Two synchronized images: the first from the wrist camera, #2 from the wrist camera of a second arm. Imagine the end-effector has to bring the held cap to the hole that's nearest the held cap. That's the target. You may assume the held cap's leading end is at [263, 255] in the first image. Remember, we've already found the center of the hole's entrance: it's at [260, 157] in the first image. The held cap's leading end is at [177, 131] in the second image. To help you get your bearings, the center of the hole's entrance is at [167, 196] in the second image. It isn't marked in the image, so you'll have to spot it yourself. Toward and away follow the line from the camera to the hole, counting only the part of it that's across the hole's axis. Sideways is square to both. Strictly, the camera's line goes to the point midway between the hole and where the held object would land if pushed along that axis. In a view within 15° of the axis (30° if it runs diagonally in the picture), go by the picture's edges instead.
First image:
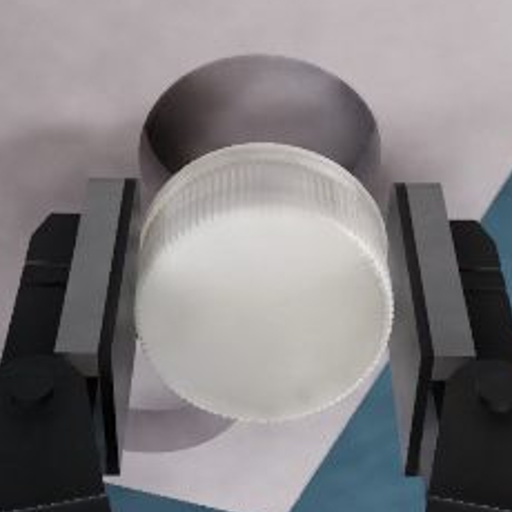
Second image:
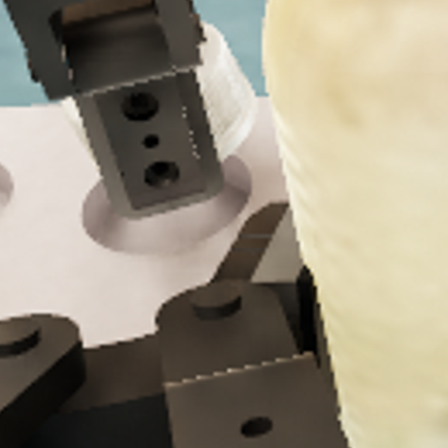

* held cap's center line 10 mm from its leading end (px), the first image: [264, 290]
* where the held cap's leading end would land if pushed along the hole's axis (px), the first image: [262, 186]
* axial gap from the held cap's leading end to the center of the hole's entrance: 17 mm
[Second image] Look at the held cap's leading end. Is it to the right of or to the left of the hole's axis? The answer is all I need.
right
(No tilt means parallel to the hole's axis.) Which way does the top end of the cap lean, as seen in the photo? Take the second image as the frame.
Left
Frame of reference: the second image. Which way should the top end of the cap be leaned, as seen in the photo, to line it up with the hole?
Right
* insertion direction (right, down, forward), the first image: [-0.04, -0.62, 0.78]
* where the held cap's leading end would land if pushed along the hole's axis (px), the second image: [193, 188]
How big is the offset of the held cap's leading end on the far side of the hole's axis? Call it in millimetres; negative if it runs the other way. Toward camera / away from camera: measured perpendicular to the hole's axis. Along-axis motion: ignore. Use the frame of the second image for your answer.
0
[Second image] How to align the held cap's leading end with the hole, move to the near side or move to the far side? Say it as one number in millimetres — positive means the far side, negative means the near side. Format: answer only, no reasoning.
0
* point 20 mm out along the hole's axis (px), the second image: [146, 126]
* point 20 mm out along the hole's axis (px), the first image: [261, 241]
